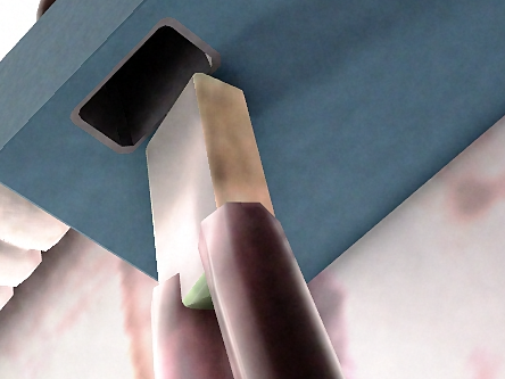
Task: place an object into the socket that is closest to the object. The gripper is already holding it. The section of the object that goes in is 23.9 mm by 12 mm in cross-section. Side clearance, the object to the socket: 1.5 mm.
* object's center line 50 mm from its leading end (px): (233, 280)
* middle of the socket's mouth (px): (145, 88)
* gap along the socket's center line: 2.7 mm
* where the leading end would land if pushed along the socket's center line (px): (189, 112)
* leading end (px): (191, 119)
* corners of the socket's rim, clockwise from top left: (165, 21), (217, 62), (128, 151), (74, 114)

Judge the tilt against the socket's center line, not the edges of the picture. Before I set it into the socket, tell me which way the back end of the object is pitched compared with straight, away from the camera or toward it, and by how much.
Toward the camera by 3°

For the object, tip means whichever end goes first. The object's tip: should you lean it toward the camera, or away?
toward

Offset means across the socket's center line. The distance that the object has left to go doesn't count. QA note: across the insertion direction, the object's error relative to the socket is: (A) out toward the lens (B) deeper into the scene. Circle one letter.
B

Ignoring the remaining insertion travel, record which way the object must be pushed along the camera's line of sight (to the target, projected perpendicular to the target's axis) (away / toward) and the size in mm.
Toward, 9.1 mm

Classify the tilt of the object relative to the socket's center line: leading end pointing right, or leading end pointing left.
right

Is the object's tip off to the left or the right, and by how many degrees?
The right, 3°

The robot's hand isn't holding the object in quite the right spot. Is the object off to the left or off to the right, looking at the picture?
It's off to the right.

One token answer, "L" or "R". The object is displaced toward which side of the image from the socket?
R
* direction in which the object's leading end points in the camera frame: [-0.04, -0.47, 0.88]

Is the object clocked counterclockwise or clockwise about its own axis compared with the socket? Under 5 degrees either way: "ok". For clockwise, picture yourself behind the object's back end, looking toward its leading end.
counterclockwise

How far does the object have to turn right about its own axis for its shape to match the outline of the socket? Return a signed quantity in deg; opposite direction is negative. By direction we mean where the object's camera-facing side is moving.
15
